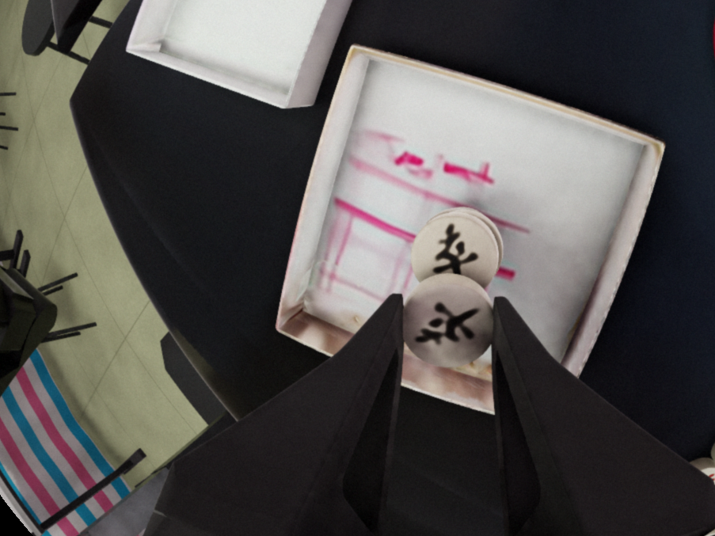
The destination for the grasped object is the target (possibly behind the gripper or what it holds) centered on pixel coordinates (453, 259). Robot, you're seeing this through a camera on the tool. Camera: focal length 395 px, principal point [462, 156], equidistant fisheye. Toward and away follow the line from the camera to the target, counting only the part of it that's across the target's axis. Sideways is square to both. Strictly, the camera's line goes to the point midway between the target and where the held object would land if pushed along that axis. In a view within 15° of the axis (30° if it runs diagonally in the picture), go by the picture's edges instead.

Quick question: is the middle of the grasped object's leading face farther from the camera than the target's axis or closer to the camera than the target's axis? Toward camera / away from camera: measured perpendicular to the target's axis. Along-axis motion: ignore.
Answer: farther
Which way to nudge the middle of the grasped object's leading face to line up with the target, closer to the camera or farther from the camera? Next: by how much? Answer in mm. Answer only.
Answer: closer, 15.5 mm
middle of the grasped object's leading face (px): [448, 313]
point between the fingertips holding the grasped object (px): [448, 311]
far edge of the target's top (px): [437, 298]
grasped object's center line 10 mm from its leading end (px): [448, 327]
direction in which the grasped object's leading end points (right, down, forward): [-0.01, 0.00, 1.00]
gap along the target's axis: 3.0 mm
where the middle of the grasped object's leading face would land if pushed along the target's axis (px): [449, 310]
